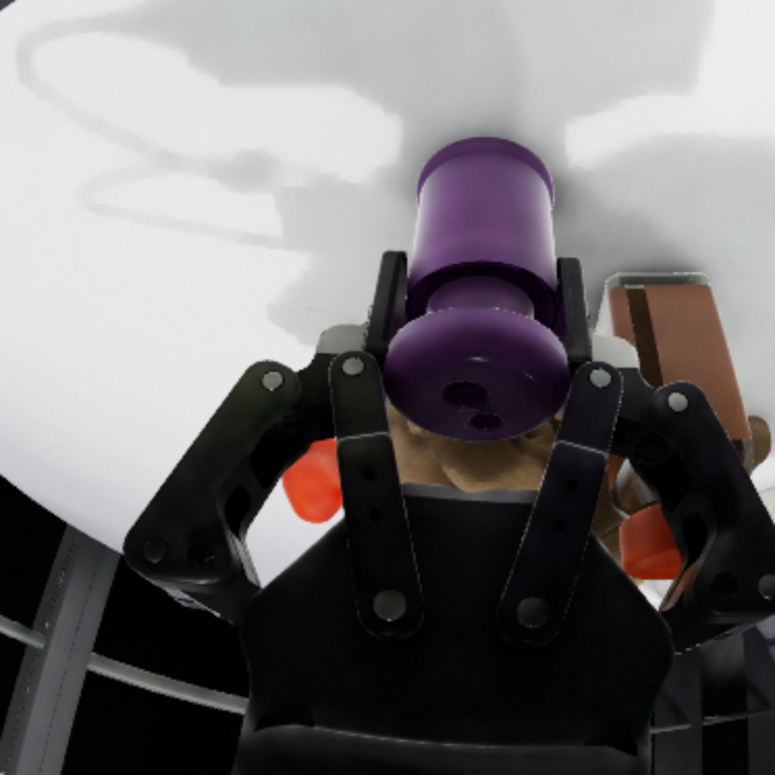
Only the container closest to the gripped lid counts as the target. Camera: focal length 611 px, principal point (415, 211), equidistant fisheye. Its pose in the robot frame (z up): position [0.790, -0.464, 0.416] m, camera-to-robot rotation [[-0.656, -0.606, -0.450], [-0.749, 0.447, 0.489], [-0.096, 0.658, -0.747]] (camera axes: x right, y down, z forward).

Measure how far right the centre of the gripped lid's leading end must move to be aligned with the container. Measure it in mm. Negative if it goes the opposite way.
0.5
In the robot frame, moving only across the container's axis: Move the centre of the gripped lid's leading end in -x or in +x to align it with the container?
-x
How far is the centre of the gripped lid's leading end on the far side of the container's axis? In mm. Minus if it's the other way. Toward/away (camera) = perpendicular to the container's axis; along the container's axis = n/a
-1.9
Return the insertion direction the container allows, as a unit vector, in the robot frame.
[0.00, 0.00, -1.00]
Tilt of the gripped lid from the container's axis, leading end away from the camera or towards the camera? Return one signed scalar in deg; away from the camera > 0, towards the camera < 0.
2
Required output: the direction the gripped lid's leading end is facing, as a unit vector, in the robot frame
[-0.04, 0.00, -1.00]
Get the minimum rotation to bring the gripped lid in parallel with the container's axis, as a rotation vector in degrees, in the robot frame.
[0, -2, 0]
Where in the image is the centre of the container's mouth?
(482, 314)
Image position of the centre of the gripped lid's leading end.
(480, 313)
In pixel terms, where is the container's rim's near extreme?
(483, 264)
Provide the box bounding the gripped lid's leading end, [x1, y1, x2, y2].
[427, 275, 533, 346]
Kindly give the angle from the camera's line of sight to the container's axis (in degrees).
51
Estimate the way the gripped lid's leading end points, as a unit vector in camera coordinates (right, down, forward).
[0.12, -0.63, 0.77]
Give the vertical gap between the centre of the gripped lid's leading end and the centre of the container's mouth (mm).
1.1
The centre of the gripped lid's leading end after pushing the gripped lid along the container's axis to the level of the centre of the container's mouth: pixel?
(480, 310)
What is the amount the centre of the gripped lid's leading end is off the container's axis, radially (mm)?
2.0
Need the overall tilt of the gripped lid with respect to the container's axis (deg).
2
